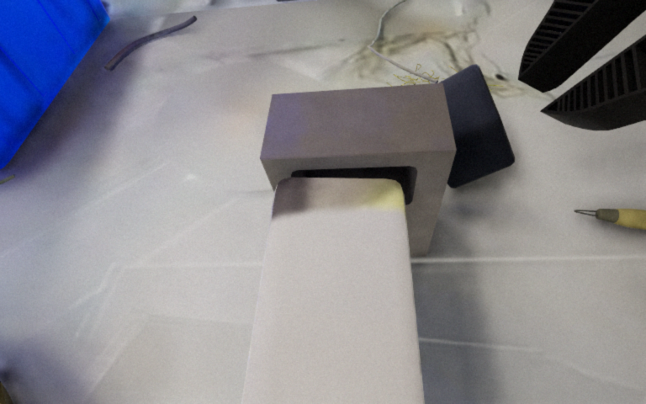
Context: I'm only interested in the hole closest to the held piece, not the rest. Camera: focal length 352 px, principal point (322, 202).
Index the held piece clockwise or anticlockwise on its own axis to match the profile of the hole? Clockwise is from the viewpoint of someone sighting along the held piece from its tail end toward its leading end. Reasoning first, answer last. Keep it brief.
Across its leading end, its midline runs from (285, 192) to (392, 195)
Matched to the hole, that would run from (286, 195) to (393, 192)
So it's rolled about 6° clockwise
Answer: Anticlockwise
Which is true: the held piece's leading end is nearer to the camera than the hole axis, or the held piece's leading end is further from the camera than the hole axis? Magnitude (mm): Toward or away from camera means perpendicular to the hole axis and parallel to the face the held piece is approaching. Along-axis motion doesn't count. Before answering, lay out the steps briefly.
Leading end at (338, 193), hole at (353, 188)
Gap along the axis ≈ 5.5 mm
Pushed straight in, it lands at (339, 184)
Its miss has a component of 3.9 px nearer to the camera
Scale that way ≈ 1.16 px/mm
Offset = 3.9 / 1.16 = 3.4 mm
Answer: Nearer, 3.4 mm
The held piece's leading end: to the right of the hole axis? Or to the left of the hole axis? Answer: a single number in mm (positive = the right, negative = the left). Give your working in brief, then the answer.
Leading end at (338, 193), hole at (353, 188)
Gap along the axis ≈ 5.5 mm
Pushed straight in, it lands at (339, 184)
Its miss has a component of 14.8 px to the left
Scale that way ≈ 1.99 px/mm
Offset = 14.8 / 1.99 = 7.4 mm
Answer: -7.4
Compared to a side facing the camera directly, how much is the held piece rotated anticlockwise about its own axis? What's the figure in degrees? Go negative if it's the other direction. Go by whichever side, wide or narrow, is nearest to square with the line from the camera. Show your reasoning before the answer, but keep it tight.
Across its leading end, its midline runs from (285, 192) to (392, 195)
Square to the camera, that would run from (285, 192) to (392, 195)
So it's rolled about 0°
Answer: 0
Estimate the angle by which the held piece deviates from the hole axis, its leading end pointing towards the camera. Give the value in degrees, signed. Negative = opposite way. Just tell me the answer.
-1
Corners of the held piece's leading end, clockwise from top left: (282, 174), (397, 176), (388, 211), (288, 208)
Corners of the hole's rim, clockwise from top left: (288, 170), (418, 165), (412, 205), (301, 207)
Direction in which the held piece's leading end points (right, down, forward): [0.04, -0.83, 0.55]
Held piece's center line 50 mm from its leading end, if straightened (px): (335, 293)
